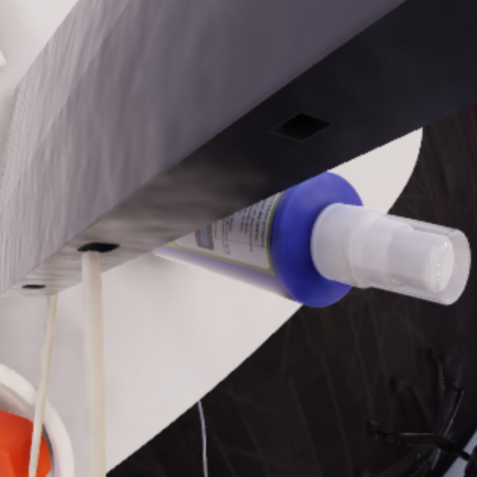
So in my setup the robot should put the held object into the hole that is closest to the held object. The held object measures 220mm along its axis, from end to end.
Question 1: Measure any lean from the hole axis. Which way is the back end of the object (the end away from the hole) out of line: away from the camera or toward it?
Toward it
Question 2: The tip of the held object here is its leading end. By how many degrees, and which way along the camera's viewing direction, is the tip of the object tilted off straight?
3° away from the camera
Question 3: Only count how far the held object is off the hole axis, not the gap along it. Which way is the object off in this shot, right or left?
It's off to the left.
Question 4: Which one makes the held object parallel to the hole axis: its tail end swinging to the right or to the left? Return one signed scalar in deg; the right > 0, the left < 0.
-1
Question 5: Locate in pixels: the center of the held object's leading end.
(90, 253)
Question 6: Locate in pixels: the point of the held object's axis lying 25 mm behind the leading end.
(93, 353)
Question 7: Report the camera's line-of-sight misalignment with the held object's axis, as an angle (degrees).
75
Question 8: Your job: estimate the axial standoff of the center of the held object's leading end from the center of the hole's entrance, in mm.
1.8
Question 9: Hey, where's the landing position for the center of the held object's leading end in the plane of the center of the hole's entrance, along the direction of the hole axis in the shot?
(90, 246)
